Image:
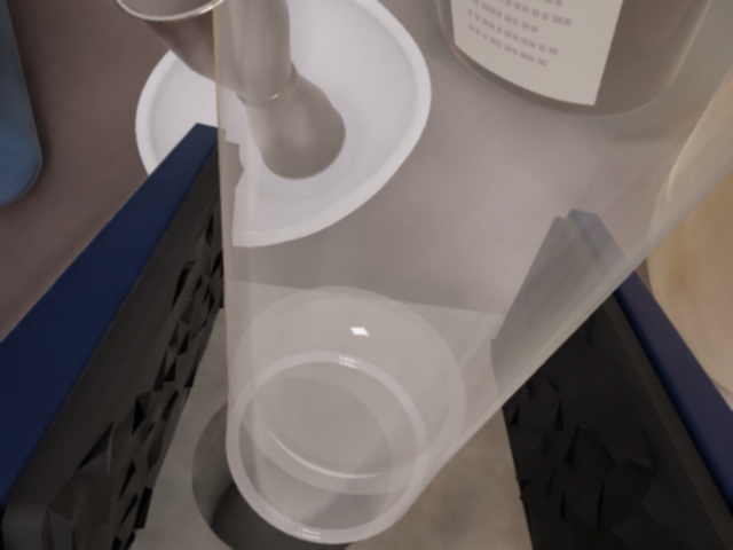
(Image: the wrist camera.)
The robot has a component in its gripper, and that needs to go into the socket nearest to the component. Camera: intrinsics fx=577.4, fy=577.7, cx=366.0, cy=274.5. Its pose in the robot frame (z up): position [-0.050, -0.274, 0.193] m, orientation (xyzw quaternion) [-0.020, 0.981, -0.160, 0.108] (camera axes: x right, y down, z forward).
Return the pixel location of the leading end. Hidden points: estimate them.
(329,439)
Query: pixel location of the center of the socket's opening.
(293,459)
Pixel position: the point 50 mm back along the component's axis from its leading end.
(410,225)
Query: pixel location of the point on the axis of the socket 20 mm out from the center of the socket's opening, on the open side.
(294,405)
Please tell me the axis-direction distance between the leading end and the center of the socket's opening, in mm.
19.5 mm
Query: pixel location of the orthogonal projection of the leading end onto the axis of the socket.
(294,407)
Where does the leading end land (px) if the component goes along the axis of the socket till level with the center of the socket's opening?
(323,490)
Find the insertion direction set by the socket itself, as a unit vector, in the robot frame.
[0.25, 0.45, -0.86]
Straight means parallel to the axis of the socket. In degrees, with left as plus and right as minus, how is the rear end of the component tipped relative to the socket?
-7°
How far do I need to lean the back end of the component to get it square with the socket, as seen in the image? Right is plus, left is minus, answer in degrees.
-7°
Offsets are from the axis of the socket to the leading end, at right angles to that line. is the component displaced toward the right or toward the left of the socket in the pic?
toward the right
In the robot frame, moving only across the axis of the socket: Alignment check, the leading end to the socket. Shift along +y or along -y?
-y
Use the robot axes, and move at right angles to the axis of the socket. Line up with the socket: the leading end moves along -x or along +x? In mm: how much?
+x, 6.9 mm
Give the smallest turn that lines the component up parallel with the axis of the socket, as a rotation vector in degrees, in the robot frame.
[1, 6, 4]
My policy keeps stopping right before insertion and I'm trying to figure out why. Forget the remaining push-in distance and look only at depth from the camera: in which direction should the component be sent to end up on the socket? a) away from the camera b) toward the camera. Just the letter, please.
a
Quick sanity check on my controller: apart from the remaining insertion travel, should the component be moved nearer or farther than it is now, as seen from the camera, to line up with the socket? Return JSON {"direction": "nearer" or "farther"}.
{"direction": "farther"}
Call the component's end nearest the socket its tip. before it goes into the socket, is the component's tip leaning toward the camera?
no
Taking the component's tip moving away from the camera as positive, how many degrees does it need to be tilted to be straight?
-2°
